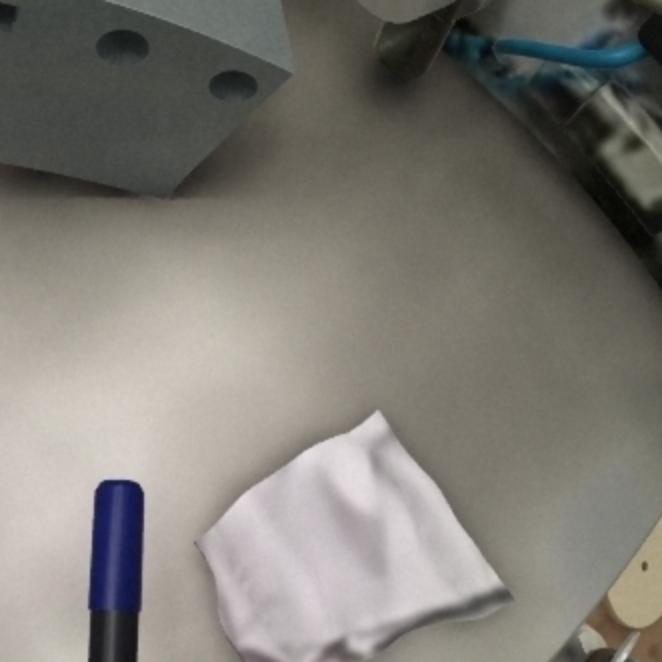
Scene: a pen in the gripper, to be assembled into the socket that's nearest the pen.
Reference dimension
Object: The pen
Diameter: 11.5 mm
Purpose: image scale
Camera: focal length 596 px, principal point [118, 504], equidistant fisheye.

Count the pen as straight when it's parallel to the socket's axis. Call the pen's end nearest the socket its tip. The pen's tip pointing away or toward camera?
away
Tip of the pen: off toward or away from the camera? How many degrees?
Away, 7°
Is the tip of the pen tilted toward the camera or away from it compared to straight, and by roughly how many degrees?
Away from the camera, 7°
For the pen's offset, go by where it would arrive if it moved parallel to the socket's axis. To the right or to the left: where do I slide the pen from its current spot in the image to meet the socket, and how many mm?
To the left, 2.2 mm
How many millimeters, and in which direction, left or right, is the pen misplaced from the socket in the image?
2.2 mm, right
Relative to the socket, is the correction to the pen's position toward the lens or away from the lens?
Toward the lens
